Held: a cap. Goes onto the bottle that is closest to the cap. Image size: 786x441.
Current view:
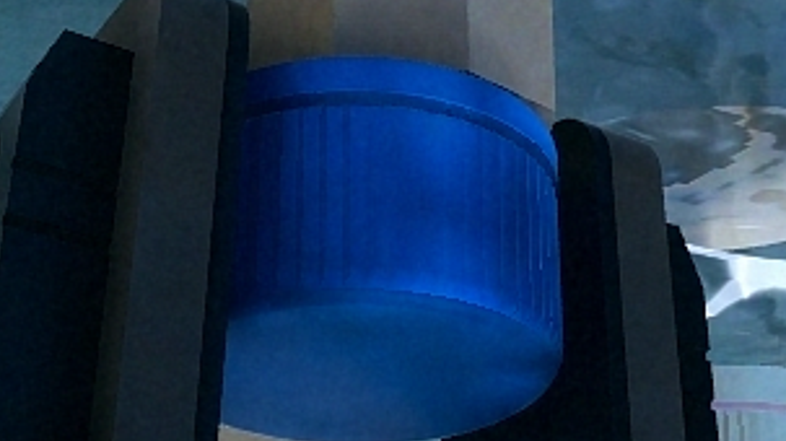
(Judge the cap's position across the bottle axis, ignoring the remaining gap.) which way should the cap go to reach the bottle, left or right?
right
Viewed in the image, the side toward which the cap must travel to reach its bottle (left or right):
Right
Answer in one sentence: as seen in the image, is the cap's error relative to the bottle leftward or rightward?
Its error is leftward.
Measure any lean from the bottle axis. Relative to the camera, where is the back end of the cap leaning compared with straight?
Toward the camera
